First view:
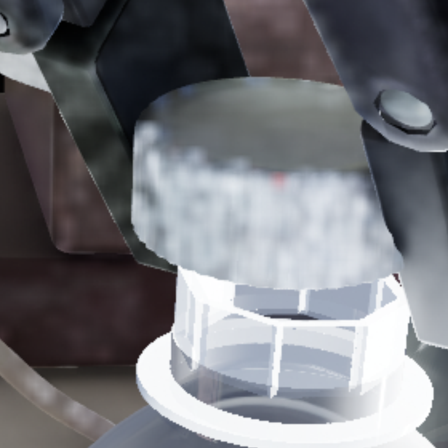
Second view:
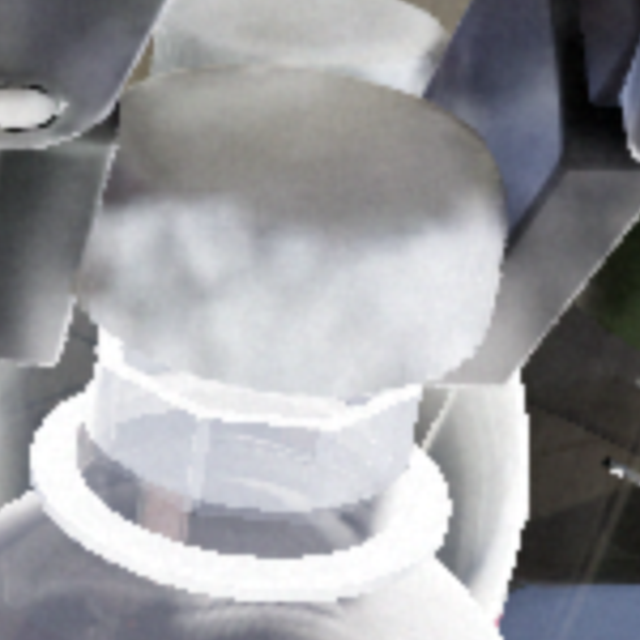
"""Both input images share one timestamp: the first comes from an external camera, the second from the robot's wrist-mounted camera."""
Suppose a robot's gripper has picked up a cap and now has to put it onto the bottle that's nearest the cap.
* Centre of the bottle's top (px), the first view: (294,282)
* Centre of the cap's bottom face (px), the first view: (280,229)
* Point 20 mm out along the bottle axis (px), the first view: (311,95)
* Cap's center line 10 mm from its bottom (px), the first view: (286,134)
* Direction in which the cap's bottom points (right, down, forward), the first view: [-0.10, 0.85, 0.51]
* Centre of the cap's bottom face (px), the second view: (272,287)
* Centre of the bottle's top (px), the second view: (256,348)
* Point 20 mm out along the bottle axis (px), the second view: (296,95)
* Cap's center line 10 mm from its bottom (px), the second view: (294,161)
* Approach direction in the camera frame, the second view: [-0.04, 0.87, 0.48]
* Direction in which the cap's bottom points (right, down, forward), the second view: [-0.04, 0.84, 0.54]
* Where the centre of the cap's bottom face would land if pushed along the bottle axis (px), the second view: (259,372)
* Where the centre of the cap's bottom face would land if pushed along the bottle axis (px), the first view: (275,292)

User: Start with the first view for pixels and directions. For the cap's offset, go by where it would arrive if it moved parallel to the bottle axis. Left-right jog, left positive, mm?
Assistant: -1.9 mm

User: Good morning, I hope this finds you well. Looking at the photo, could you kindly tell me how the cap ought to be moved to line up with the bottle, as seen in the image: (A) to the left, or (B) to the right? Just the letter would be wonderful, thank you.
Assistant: B

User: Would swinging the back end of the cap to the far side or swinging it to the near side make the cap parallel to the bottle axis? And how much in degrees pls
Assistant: 3.1° to the far side

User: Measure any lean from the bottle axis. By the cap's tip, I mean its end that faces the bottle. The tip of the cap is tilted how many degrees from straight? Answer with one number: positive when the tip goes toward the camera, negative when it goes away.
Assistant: -3.1°

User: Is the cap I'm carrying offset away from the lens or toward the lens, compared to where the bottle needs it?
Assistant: It's offset toward the lens.

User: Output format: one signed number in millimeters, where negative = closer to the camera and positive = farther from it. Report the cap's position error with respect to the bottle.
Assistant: -3.3
